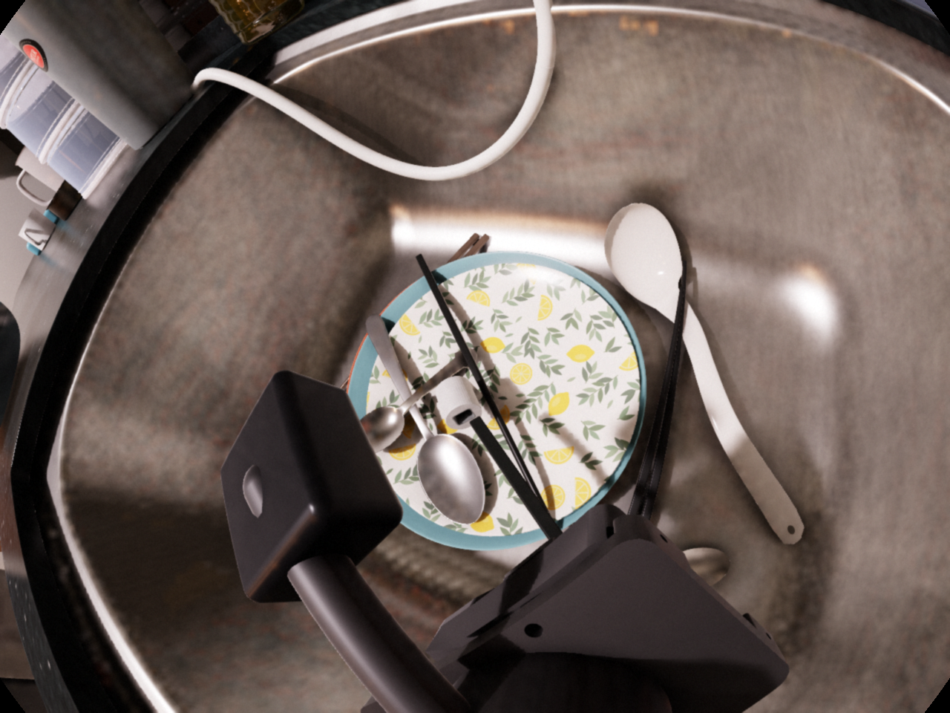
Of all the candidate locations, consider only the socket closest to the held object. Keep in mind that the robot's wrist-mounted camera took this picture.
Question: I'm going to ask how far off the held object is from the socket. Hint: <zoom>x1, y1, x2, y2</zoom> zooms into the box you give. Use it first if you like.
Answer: <zoom>410, 350, 530, 470</zoom>
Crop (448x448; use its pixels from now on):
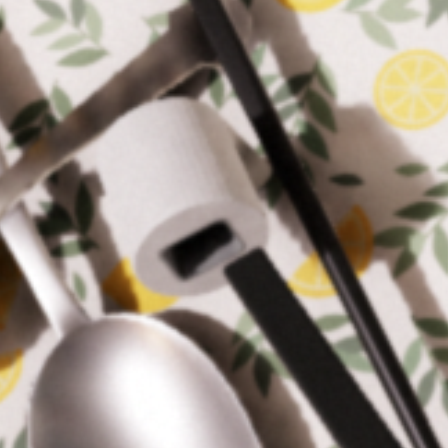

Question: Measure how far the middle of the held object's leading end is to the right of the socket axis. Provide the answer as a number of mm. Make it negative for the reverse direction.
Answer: 5.2

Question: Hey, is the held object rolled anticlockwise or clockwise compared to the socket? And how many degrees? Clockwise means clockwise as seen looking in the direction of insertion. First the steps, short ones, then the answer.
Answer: Across its leading end, its midline runs from (224, 275) to (264, 251)
Matched to the socket, that would run from (225, 277) to (263, 250)
So it's rolled about 7° clockwise
Answer: clockwise, 7°

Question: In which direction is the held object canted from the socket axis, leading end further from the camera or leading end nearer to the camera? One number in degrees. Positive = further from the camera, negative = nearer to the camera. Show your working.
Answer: If it were straight, the held object would be seen about 53° from end-on
It's seen about 53° from end-on
Its rear end leans 53 - 53 = 0°
Answer: 0

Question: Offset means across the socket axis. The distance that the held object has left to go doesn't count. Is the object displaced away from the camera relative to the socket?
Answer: No

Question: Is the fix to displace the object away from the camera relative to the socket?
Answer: Yes
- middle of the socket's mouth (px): (202, 250)
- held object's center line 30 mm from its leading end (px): (341, 405)
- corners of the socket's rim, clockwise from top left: (159, 252), (222, 218), (244, 248), (183, 281)
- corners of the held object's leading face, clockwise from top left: (219, 266), (259, 242), (268, 261), (229, 285)
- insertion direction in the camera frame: [-0.31, -0.63, 0.71]
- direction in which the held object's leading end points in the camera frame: [-0.45, -0.55, 0.70]
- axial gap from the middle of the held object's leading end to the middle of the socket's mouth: 12.9 mm
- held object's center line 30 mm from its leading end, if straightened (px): (311, 422)
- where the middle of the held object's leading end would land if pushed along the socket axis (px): (218, 203)
